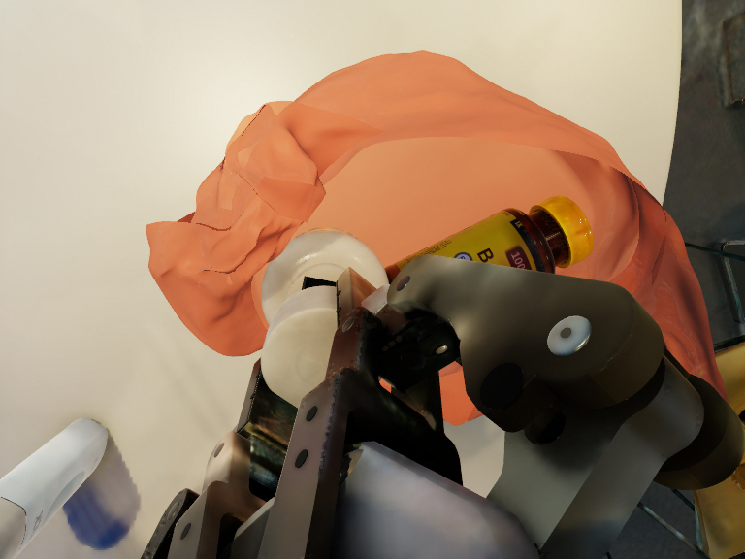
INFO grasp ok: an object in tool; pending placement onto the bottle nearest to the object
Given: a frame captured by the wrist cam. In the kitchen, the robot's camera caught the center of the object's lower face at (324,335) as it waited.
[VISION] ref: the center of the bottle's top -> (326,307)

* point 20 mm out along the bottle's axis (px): (325,320)
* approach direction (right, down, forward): [-0.10, -0.15, 0.98]
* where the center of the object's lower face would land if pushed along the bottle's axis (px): (325,326)
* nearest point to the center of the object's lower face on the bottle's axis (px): (325,315)
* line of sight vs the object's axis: 29 deg
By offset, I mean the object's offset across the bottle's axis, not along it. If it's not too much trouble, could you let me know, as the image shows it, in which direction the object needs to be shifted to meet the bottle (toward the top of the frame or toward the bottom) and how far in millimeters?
Toward the top of the frame, 7 mm
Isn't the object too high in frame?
No
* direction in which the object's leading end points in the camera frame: [-0.09, -0.38, 0.92]
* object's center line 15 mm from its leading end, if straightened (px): (324,347)
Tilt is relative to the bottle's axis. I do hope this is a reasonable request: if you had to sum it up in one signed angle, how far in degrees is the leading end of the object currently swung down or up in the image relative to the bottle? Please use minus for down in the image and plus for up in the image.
+13°
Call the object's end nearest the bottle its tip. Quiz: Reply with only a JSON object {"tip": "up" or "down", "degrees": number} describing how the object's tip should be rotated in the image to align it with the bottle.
{"tip": "down", "degrees": 13}
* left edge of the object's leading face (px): (270,336)
